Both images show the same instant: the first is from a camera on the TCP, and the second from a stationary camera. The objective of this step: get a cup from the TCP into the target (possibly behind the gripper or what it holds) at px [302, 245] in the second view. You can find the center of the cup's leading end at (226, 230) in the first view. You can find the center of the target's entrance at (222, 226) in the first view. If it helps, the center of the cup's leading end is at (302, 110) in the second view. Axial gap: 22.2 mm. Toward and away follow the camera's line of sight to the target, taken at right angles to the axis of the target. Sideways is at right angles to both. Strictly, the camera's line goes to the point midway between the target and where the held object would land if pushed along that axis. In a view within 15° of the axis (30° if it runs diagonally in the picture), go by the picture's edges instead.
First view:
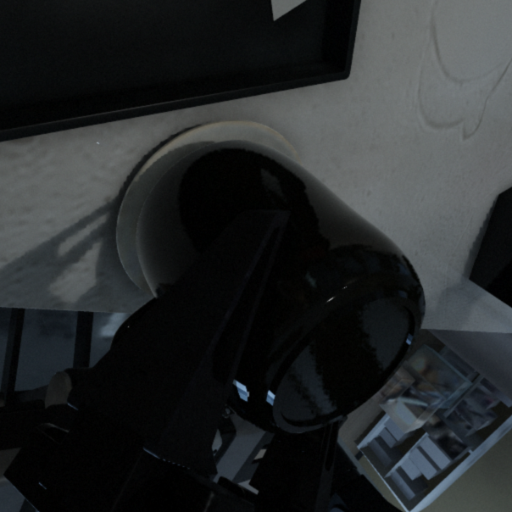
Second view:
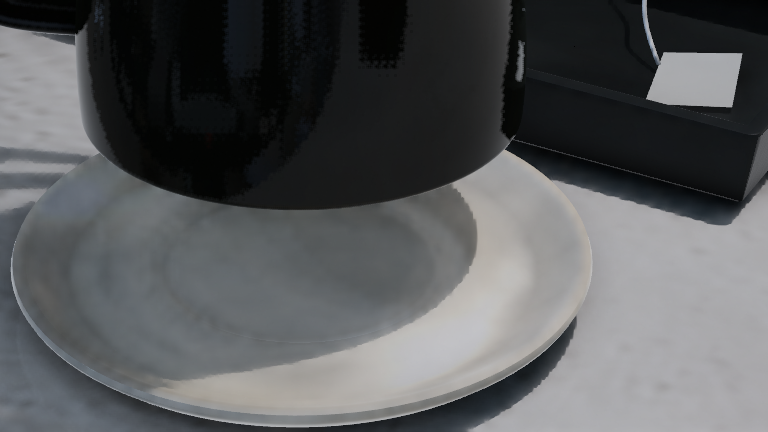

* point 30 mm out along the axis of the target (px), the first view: (248, 255)
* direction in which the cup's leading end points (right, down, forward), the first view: [-0.45, -0.52, 0.73]
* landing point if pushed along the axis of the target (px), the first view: (208, 209)
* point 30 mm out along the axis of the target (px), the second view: (300, 114)
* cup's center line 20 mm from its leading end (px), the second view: (301, 18)

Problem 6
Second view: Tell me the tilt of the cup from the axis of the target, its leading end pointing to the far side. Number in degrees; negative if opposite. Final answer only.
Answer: -3

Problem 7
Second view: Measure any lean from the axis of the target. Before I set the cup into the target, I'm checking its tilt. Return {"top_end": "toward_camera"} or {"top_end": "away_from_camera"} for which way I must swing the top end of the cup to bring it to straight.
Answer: {"top_end": "toward_camera"}

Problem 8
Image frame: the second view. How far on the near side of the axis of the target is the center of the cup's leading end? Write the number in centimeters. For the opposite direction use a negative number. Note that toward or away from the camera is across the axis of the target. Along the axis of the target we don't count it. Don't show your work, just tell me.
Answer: -1.56
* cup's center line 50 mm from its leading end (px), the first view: (279, 289)
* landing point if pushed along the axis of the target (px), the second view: (303, 205)
